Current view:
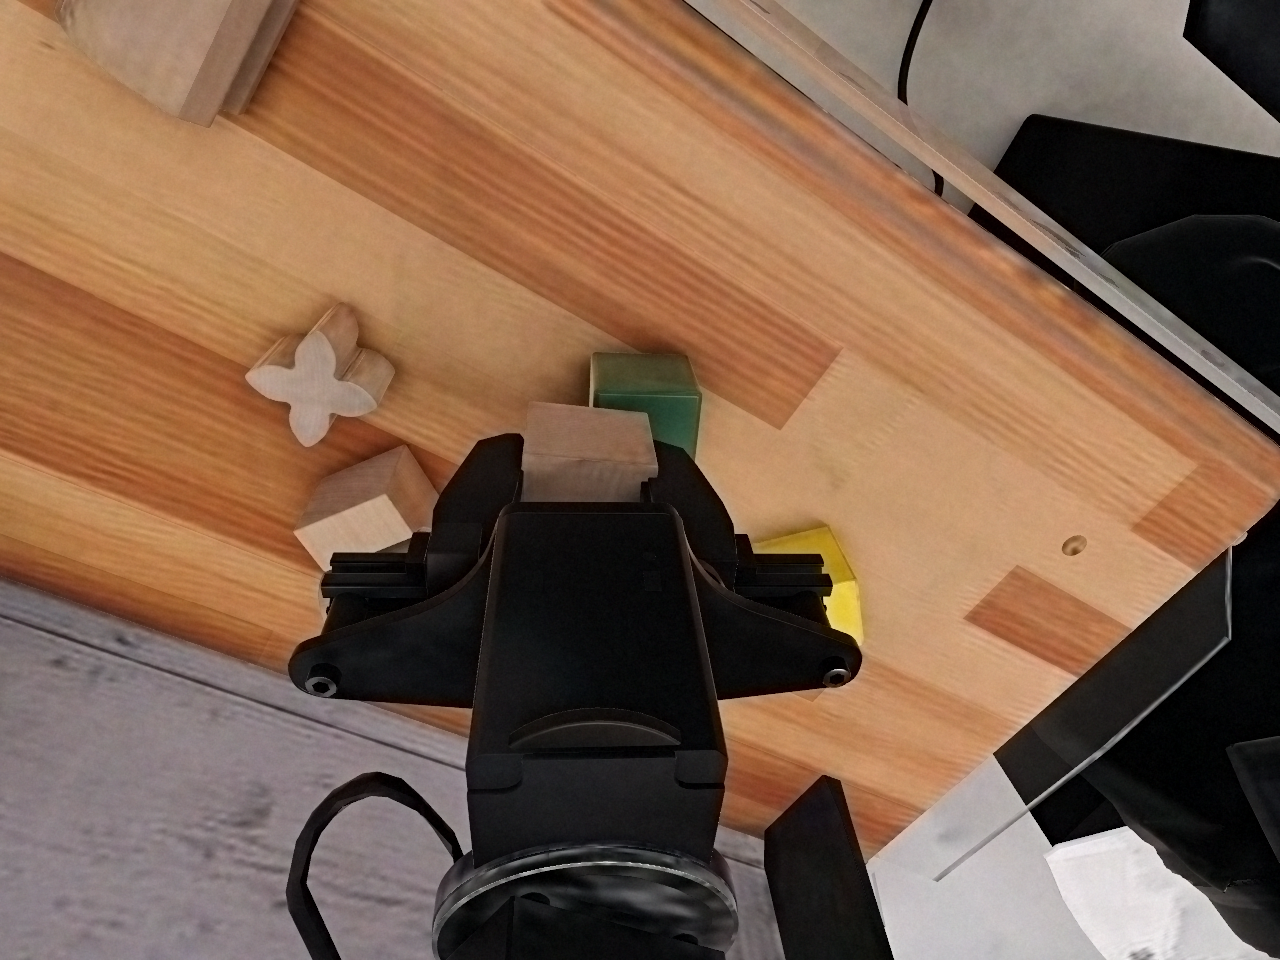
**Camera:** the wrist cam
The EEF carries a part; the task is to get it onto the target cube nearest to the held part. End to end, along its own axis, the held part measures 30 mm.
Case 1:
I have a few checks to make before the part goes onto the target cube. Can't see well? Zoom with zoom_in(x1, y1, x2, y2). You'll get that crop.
zoom_in(390, 230, 850, 690)
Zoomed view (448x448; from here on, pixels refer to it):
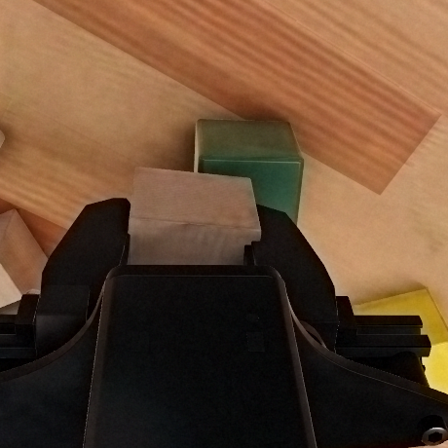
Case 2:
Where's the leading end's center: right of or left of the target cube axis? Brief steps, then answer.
Leading end at (187, 220), target cube at (248, 206)
Gap along the axis ≈ 7.4 mm
Pushed straight on, it lands at (187, 208)
Its miss has a component of 61.3 px left
Scale that way ≈ 3.64 px/mm
Offset = 61.3 / 3.64 = 16.8 mm
Final answer: left
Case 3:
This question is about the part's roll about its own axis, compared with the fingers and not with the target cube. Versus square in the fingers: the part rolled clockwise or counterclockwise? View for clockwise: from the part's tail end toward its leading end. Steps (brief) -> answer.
Across its leading end, its midline runs from (131, 215) to (242, 225)
Square in the fingers, that would run from (131, 220) to (243, 221)
So it's rolled about 5° clockwise
Final answer: clockwise
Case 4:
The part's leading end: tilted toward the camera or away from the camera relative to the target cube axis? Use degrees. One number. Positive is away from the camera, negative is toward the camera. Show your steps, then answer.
Leading end at (187, 220)
20 mm back along its center line: (188, 258)
If it were straight, that would be at (188, 260)
The difference has a component of 1.5 px toward the camera
At about 3.53 px/mm, that's 1.5 / 3.53 = 0.4 mm
Its tail end leans asin(0.4 / 20) = 1° that way, so its leading end points away from the camera
Final answer: 1
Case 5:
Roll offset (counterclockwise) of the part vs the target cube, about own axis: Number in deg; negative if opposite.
-4
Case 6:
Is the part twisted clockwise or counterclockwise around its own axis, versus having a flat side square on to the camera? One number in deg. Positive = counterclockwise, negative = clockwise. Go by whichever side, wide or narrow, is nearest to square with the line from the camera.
-8
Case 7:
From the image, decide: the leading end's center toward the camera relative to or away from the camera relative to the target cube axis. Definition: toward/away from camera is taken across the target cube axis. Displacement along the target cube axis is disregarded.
toward
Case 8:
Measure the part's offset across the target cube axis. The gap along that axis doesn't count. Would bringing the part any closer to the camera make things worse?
Yes
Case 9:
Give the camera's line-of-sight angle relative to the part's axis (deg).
27
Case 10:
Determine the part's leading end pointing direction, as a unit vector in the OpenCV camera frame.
[-0.08, -0.48, 0.87]
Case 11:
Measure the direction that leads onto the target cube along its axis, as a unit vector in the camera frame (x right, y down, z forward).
[-0.08, -0.50, 0.86]
